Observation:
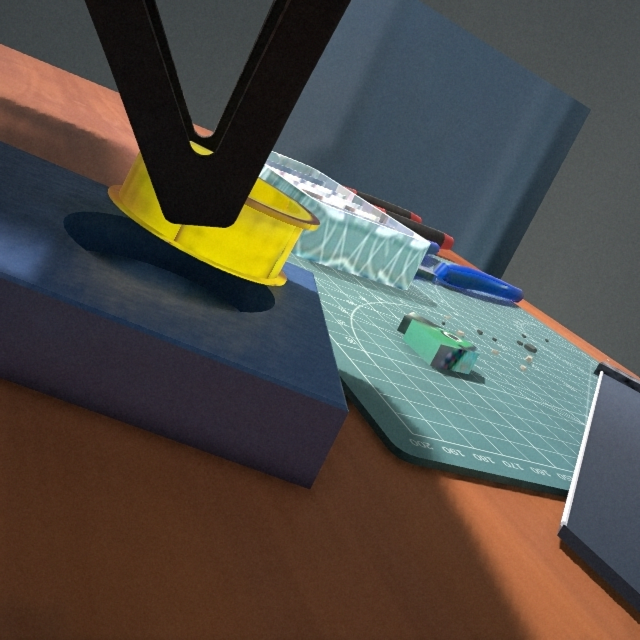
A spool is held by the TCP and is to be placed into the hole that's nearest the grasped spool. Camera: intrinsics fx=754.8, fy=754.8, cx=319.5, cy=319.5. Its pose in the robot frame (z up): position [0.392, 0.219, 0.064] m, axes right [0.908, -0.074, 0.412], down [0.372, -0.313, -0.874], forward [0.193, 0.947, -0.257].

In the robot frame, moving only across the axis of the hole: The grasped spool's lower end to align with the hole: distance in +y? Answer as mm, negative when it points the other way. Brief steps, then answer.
Move right ≈ -3.5 mm, along [1.00, 0.00, 0.00]
Move away from the camera ≈ -14.8 mm, along [0.00, 1.00, 0.00]
y: -3.5 × 0.0 + -14.8 × 1.0 = -14.8 mm
Answer: -14.8
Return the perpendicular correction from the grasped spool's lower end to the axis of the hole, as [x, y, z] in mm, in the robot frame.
[-3.5, -14.8, 0.0]
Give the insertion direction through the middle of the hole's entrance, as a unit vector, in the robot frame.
[0.00, 0.00, -1.00]
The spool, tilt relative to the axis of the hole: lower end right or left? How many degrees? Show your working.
Lower end at (200, 235)
10 mm back along its center line: (218, 199)
If it were straight, that would be at (215, 198)
The difference has a component of 3.6 px right
At about 4.14 px/mm, that's 3.6 / 4.14 = 0.9 mm
Its tail end leans asin(0.9 / 10) = 5° that way, so its lower end points left
Answer: 5° left
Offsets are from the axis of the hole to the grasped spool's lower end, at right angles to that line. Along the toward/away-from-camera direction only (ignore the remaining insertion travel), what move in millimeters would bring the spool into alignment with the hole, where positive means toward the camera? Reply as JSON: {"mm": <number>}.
{"mm": 14.8}
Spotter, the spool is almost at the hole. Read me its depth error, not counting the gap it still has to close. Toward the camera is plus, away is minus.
-14.8 mm
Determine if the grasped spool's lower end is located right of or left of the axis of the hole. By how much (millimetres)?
3.5 mm right
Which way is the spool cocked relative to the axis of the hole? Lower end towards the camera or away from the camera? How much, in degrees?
1° towards
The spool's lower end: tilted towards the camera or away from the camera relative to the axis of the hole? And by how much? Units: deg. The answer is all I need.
1° towards
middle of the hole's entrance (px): (173, 259)
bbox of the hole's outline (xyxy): [63, 211, 275, 312]
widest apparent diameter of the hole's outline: 227 px
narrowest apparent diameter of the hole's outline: 58 px
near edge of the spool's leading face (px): (192, 256)
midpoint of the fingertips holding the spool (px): (199, 206)
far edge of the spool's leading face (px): (205, 218)
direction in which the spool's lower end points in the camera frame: [-0.49, 0.84, 0.22]
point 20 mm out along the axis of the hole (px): (206, 179)
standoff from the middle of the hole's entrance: 4.4 mm
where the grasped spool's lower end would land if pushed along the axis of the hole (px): (193, 251)
